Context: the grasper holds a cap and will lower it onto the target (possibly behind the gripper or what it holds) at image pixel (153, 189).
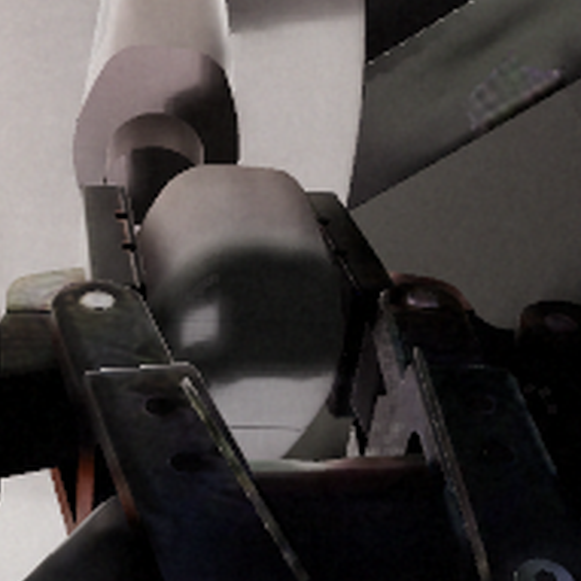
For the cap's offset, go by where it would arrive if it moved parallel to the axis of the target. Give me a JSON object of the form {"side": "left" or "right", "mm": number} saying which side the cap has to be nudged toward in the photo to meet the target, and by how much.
{"side": "left", "mm": 11}

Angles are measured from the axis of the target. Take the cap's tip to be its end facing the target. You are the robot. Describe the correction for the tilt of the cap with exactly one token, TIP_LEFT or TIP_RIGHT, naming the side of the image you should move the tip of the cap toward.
TIP_RIGHT

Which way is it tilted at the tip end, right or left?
left

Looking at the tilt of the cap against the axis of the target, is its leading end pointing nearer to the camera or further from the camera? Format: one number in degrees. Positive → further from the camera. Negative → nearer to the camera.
+1

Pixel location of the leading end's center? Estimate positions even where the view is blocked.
(217, 286)

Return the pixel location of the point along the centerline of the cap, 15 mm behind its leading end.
(231, 350)

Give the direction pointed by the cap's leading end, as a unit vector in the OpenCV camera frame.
[-0.03, -0.57, 0.82]

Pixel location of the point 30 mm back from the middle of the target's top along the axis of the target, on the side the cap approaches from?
(146, 299)

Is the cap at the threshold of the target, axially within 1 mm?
No

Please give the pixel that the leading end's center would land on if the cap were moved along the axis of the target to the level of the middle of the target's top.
(215, 194)

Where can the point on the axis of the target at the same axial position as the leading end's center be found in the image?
(147, 280)

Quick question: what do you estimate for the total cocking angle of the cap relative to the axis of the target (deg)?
8
